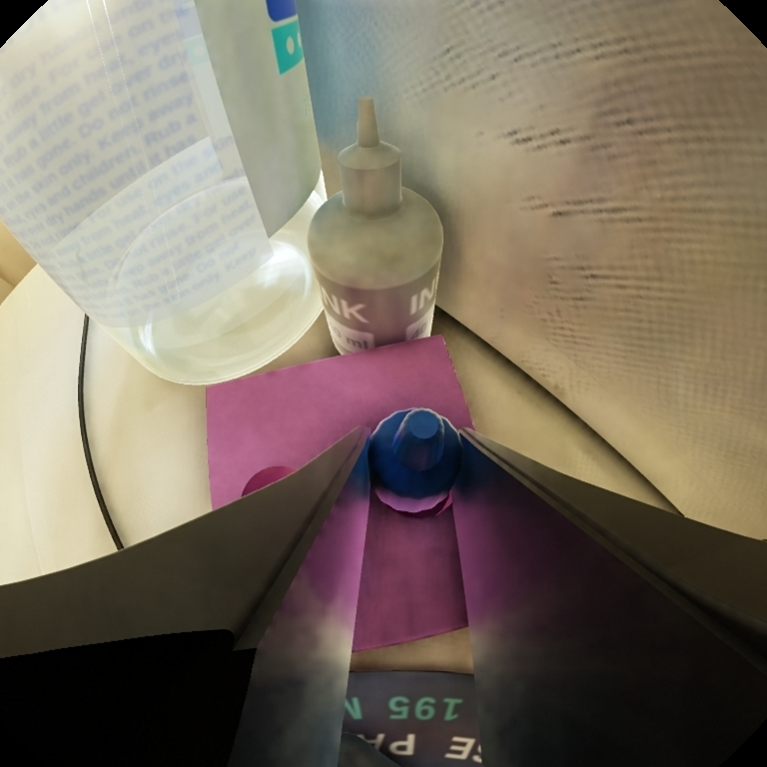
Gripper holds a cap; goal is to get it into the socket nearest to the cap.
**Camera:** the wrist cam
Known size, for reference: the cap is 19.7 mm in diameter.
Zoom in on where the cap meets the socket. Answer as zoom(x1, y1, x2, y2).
zoom(320, 360, 520, 560)
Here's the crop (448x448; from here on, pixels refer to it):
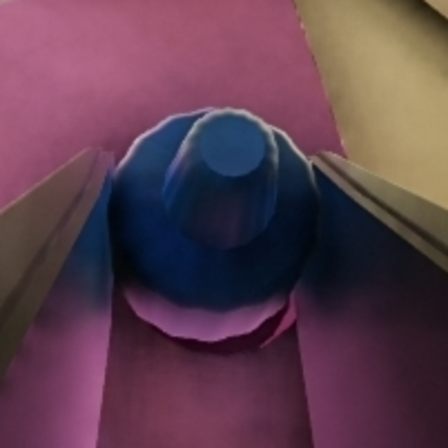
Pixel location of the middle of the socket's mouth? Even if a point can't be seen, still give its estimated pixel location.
[220, 261]
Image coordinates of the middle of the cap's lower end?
[206, 243]
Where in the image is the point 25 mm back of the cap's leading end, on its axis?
[228, 160]
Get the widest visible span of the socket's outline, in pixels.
191 px
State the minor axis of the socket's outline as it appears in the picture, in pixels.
182 px
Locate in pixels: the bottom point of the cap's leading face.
[208, 342]
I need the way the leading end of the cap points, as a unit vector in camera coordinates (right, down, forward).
[0.01, 0.46, 0.89]
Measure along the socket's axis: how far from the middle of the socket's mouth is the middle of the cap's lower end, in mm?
Unclear when looking along the axis: probably 3 to 14 mm. A look from the side would help.
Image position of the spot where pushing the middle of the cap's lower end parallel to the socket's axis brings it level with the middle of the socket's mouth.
[202, 259]
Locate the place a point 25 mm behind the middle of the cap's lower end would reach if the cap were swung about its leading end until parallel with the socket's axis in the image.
[222, 172]
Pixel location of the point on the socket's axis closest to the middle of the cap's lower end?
[225, 245]
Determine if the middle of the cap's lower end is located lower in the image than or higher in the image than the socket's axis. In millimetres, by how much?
Higher, 0.3 mm
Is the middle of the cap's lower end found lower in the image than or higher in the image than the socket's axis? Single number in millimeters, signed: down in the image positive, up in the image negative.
-0.3
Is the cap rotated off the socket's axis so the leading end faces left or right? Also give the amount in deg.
Left, 1°
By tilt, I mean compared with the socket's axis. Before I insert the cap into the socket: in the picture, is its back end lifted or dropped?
Lifted
